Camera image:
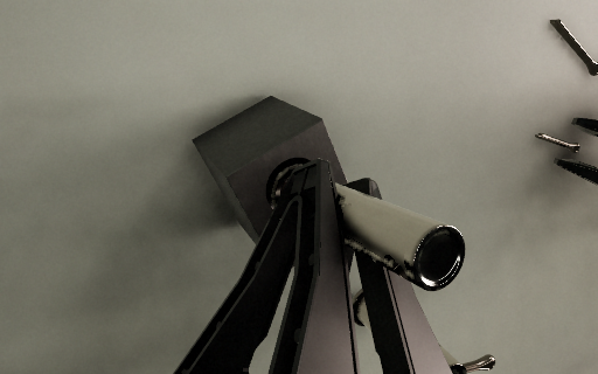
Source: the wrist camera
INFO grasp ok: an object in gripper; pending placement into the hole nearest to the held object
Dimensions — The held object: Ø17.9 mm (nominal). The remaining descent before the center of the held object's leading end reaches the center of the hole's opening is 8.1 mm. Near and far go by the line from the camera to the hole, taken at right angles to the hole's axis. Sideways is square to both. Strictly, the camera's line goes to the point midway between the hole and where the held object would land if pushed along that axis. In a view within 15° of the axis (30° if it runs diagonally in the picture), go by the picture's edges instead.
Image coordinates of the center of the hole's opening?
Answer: (294, 187)

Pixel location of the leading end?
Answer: (295, 191)

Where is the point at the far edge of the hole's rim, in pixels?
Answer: (314, 203)

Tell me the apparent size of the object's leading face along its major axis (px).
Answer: 56

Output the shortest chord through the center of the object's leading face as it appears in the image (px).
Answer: 48

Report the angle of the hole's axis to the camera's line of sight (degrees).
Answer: 31.7

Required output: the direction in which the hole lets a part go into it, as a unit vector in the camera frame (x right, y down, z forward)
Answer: [-0.42, -0.33, 0.85]

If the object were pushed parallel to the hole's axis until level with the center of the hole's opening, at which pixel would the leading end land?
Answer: (285, 183)

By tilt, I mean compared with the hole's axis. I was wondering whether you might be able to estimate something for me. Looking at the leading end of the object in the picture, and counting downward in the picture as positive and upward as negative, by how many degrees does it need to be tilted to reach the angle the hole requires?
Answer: -7.2°

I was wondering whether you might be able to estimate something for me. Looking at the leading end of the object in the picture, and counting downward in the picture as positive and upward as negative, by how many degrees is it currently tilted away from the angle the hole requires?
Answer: +7.2°

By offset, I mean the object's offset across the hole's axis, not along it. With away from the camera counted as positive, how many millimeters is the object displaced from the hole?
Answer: -4 mm

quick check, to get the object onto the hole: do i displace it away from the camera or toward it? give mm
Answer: away from the camera, 4 mm
